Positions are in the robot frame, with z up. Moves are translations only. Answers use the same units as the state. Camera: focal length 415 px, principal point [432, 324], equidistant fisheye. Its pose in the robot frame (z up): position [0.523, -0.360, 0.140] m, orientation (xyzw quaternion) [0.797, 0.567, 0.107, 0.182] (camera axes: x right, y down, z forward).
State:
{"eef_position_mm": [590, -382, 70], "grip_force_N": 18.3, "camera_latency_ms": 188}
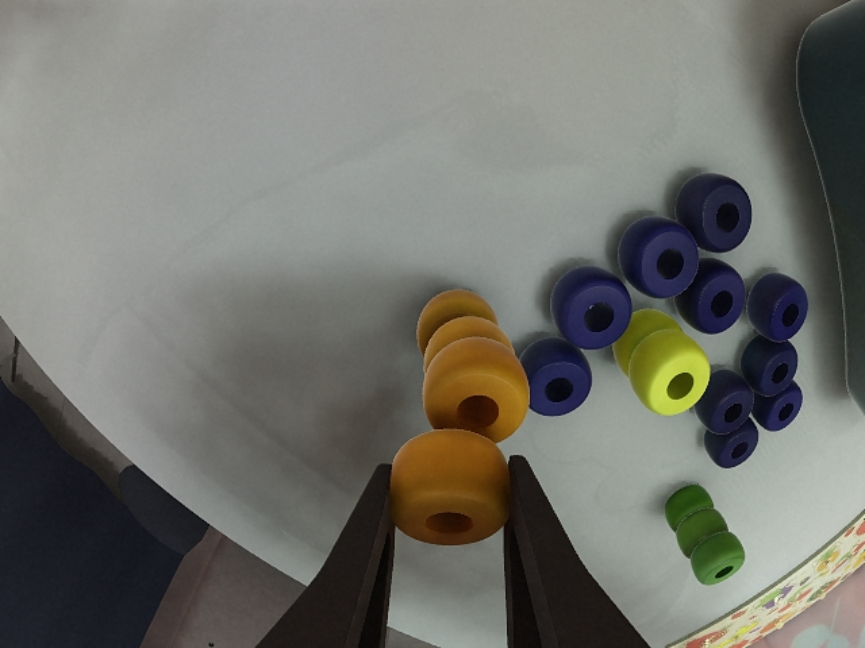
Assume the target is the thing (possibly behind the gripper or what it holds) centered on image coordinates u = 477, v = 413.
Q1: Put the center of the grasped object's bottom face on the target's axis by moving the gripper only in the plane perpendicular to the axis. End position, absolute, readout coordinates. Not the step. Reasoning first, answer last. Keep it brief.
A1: Now at [590, -382, 70]
Move by [-5, 9, 0]
x: 590 - 5 = 585
y: -382 + 9 = -373
z: 70 + 0 = 70
Answer: [585, -373, 70]
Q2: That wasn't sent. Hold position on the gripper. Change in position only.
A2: [0, 0, 0]
